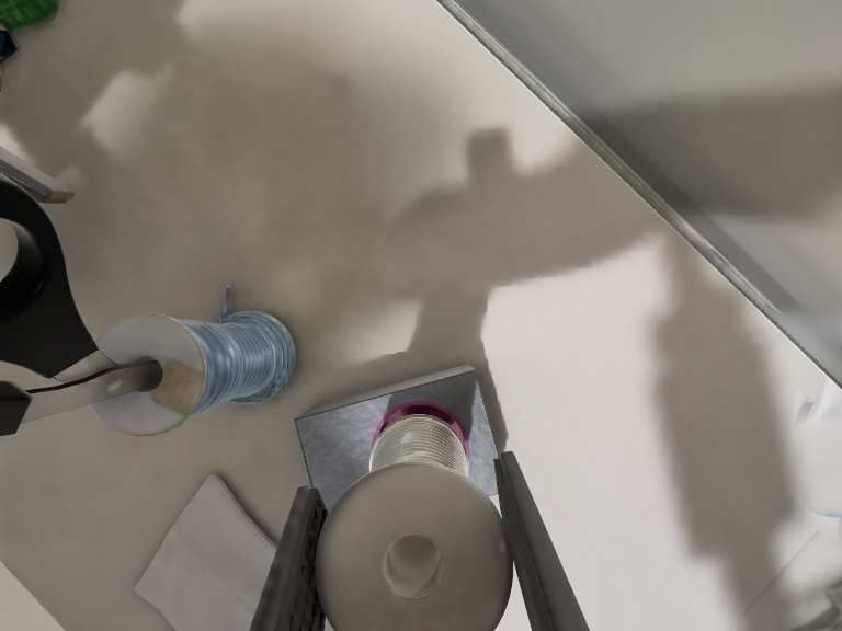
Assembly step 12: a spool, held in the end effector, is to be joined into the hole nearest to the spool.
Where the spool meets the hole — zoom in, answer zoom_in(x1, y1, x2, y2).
zoom_in(260, 281, 610, 631)
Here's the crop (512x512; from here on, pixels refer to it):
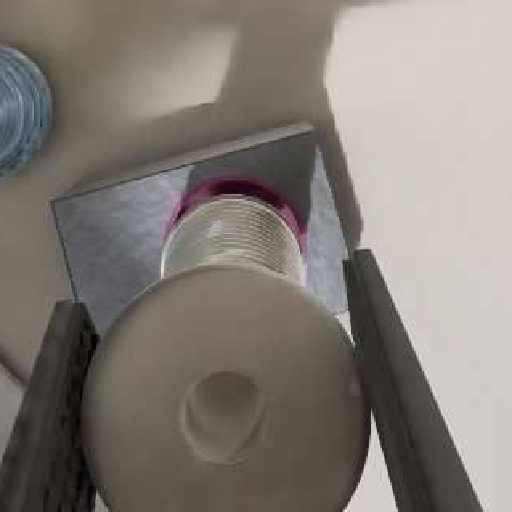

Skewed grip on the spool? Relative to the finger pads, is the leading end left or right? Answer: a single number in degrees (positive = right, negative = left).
-3

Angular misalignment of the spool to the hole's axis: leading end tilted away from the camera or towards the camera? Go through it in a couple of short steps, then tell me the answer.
If it were straight, the spool would be seen about 19° from end-on
It's seen about 14° from end-on
Its tail end leans 19 - 14 = 5° towards the camera, so its leading end points away from the camera
Final answer: Away

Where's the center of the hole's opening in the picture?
(235, 246)

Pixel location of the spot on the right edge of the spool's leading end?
(305, 270)

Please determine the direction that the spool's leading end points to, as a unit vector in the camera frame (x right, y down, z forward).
[0.01, 0.12, 0.99]

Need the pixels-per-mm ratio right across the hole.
2.4

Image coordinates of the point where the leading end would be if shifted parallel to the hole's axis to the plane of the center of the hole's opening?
(233, 245)

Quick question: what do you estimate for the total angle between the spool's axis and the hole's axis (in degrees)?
5°
